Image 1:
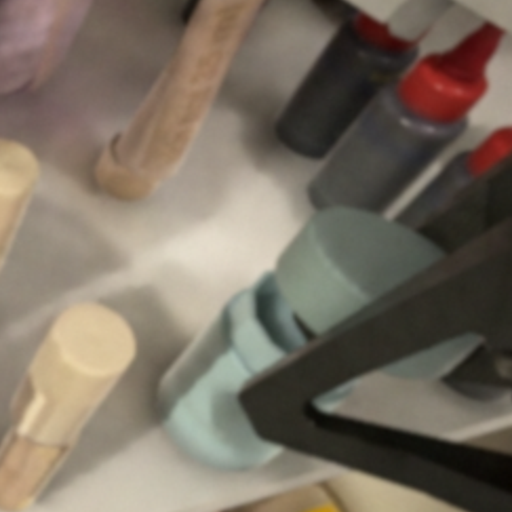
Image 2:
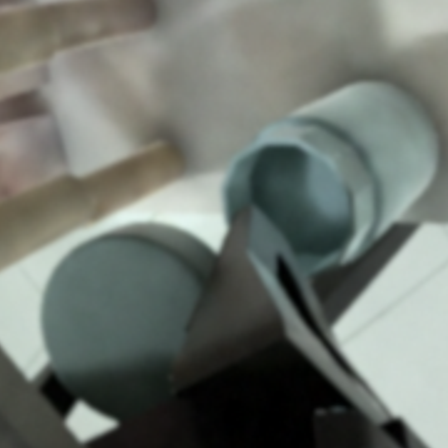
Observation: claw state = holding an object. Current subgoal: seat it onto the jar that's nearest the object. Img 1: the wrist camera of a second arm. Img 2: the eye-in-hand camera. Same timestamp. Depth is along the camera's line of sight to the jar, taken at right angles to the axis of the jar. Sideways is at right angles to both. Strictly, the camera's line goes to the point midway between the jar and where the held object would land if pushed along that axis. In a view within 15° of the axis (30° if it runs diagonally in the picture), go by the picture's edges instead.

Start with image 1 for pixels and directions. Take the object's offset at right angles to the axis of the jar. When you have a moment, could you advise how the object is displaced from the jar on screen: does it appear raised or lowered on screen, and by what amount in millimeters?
Lowered, 5.6 mm

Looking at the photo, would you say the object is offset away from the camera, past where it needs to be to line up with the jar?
No

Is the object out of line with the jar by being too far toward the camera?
Yes

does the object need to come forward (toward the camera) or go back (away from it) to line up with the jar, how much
back, 20.8 mm

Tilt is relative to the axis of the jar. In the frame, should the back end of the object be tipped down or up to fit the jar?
down

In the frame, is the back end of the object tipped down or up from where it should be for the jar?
up

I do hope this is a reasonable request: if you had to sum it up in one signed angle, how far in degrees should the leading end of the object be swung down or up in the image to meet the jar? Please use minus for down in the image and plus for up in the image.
+2°

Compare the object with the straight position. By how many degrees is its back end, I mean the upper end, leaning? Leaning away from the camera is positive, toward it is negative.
+16°
